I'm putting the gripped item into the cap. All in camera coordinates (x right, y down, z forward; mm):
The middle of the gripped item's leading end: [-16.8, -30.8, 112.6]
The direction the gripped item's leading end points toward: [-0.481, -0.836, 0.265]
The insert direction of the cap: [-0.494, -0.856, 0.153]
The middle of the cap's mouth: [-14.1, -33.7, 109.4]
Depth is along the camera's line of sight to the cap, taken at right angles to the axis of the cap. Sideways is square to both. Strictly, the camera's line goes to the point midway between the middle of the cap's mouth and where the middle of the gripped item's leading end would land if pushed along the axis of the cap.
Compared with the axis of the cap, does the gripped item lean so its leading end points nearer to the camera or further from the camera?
Further

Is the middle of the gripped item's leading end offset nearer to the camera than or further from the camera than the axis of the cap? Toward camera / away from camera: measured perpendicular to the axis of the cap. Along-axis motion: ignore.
Further

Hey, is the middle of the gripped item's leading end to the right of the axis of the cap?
No
